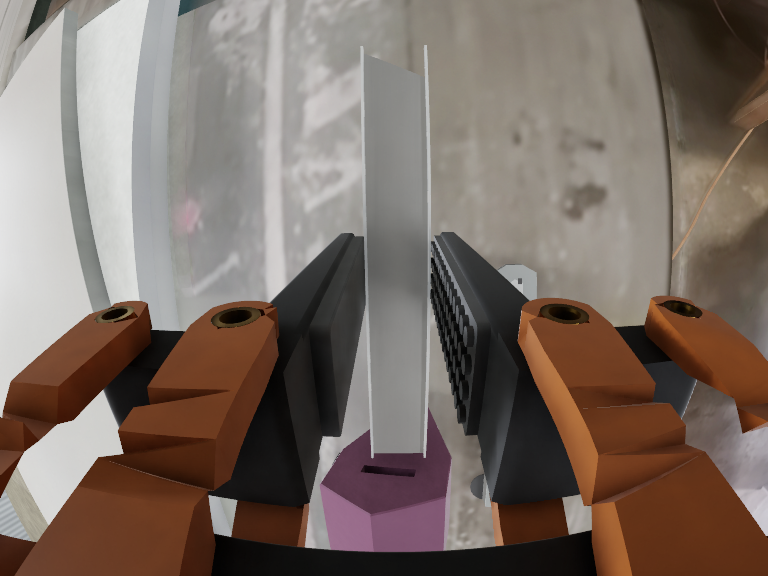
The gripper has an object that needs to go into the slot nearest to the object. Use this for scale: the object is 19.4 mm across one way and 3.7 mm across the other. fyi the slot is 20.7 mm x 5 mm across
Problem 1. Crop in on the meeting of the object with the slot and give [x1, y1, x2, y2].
[240, 276, 540, 576]
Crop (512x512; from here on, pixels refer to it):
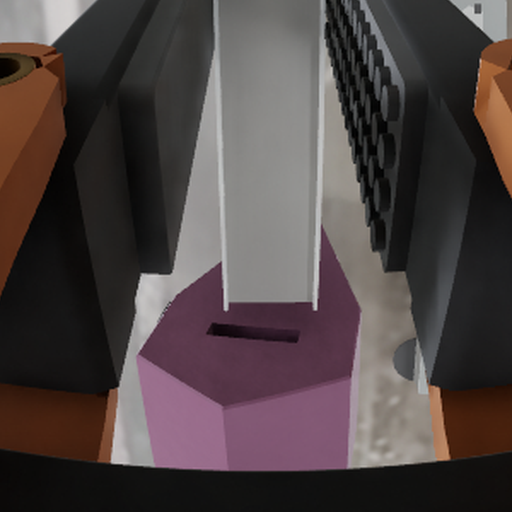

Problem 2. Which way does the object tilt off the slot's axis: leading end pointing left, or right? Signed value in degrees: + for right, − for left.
-2

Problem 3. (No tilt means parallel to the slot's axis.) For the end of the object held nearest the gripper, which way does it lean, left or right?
right

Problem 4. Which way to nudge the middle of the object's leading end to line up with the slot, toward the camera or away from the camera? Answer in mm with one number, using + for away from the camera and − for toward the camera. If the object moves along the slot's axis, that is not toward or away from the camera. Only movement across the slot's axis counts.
4

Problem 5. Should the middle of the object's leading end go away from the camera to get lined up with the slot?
Yes

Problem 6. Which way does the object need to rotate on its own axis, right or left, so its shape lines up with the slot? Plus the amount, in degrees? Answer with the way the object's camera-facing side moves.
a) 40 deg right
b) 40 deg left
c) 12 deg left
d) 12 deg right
c

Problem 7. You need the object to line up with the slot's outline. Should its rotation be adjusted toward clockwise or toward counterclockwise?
It should be adjusted toward clockwise.

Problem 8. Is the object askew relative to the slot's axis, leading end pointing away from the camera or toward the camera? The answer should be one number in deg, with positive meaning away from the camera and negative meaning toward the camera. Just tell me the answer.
6

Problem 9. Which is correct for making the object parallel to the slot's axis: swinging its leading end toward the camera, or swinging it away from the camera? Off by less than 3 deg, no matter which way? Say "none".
Toward
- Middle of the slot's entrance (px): [253, 333]
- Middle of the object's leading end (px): [270, 305]
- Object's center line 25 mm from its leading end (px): [270, 205]
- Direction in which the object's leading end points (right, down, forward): [0.02, 0.97, 0.23]
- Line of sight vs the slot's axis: 55 deg
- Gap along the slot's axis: 10 mm
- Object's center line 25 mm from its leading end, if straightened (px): [266, 199]
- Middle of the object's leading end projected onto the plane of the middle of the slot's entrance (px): [272, 343]
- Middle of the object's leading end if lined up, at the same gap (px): [251, 296]
